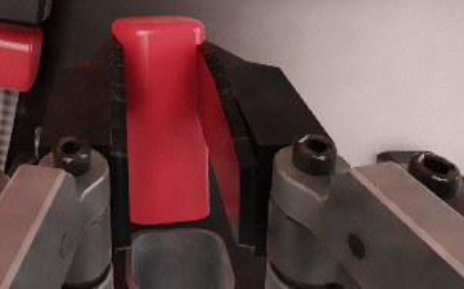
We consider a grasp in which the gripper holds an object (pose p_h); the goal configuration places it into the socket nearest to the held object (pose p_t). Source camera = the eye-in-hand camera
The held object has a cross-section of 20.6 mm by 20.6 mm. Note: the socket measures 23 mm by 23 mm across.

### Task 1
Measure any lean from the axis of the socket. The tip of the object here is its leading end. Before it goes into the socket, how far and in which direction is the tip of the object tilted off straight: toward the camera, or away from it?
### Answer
6° toward the camera
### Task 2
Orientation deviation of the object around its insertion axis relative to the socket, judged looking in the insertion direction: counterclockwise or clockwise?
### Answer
counterclockwise
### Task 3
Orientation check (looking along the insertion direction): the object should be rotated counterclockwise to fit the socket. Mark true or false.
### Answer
False
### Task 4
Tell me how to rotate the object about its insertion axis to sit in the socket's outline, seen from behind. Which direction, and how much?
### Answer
Clockwise, 12 degrees
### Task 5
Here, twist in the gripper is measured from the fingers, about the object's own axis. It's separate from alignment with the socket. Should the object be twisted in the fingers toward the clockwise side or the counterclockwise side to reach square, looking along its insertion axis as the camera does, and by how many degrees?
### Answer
the clockwise side, 10 degrees
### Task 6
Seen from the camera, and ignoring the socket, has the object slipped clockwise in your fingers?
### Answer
No
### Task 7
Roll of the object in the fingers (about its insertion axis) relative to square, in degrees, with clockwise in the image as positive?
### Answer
-10°
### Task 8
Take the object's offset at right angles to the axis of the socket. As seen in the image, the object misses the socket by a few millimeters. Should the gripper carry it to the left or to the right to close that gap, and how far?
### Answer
To the right, 3.3 mm
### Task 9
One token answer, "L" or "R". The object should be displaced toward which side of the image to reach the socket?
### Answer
R
